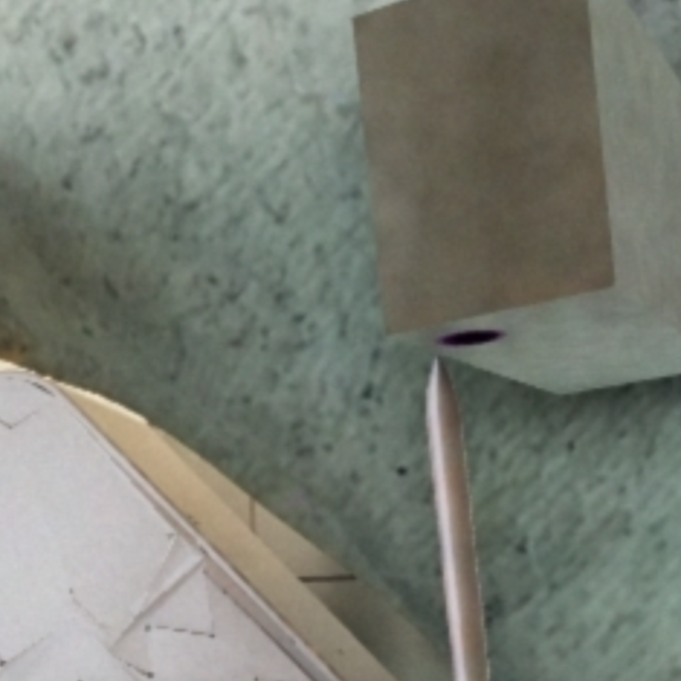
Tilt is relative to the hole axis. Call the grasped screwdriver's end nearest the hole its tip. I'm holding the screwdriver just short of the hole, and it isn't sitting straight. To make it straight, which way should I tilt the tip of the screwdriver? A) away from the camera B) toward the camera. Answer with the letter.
B
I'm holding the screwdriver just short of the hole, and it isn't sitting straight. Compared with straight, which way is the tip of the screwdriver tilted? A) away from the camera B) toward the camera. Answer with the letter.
A
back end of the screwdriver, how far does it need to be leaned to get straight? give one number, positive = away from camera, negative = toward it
+6°
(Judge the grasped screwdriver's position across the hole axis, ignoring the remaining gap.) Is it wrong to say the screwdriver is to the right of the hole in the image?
Yes
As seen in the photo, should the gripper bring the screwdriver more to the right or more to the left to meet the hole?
It should bring it more to the right.
